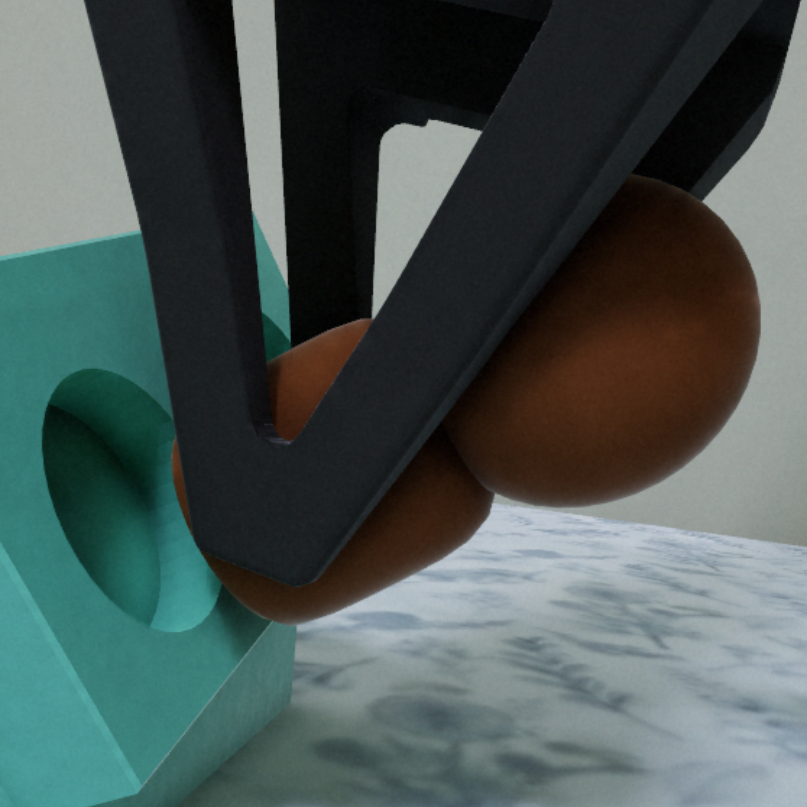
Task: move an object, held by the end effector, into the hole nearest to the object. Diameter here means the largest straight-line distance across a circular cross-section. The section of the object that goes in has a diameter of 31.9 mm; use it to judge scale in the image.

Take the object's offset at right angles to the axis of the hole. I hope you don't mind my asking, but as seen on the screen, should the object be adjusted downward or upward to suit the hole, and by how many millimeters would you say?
Upward, 7 mm

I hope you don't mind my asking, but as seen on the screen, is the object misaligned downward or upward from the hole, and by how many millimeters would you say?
Downward, 7 mm

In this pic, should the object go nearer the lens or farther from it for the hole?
Nearer

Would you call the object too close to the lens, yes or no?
No

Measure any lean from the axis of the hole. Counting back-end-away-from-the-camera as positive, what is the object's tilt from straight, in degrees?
3 degrees

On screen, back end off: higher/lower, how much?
Higher, 5°

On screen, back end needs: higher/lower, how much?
Lower, 5°
